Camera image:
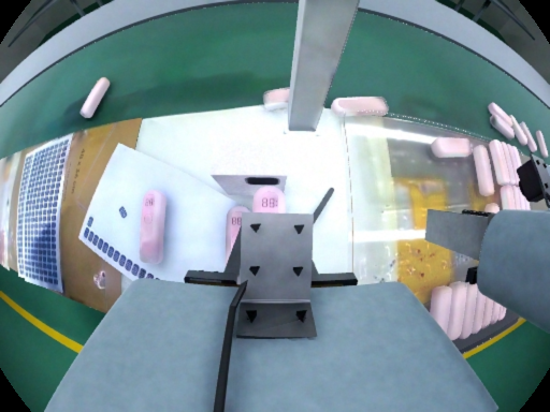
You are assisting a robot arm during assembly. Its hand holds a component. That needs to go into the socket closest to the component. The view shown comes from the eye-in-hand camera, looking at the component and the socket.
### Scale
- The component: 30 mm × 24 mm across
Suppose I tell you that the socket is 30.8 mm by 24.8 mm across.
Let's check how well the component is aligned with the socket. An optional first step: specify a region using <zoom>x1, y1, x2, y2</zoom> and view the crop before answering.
<zoom>220, 130, 330, 240</zoom>
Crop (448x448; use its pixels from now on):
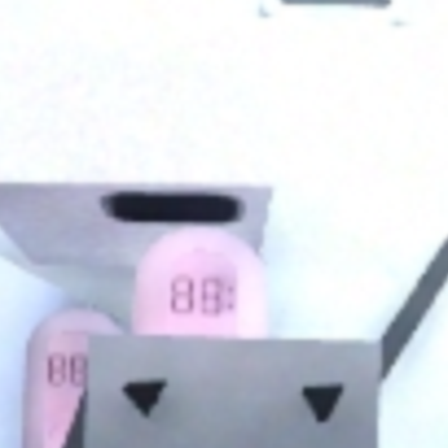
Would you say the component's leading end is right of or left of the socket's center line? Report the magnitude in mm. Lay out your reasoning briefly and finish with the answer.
Leading end at (201, 238), socket at (173, 209)
Gap along the axis ≈ 7.8 mm
Pushed straight in, it lands at (201, 207)
Its miss has a component of 28.9 px right
Scale that way ≈ 4.16 px/mm
Offset = 28.9 / 4.16 = 6.9 mm
So: Right, 6.9 mm
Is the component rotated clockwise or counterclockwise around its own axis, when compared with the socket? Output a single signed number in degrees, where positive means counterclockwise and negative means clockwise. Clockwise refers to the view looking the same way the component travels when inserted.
-5
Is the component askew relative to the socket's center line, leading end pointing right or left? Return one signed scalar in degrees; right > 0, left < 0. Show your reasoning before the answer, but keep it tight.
Leading end at (201, 238)
20 mm back along its center line: (198, 318)
If it were straight, that would be at (198, 321)
The difference has a component of 0.1 px left
At about 4.32 px/mm, that's 0.1 / 4.32 = 0.0 mm
Its tail end leans asin(0.0 / 20) = 0° that way
So: 0
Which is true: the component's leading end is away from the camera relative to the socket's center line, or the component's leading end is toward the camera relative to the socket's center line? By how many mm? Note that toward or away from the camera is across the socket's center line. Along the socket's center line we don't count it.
Can't tell exactly from this view: probably between 5.0 mm toward and 12.0 mm away. I'd look again from closer, or from another side.
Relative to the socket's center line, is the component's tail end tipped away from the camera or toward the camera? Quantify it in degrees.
Toward, 8°
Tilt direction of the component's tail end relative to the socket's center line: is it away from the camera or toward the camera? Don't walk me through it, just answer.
Toward
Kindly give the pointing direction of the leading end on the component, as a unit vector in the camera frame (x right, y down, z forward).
[0.02, -0.95, 0.30]
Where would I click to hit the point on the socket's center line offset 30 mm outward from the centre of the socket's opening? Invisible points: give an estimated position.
(168, 331)
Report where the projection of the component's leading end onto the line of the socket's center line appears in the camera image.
(171, 240)
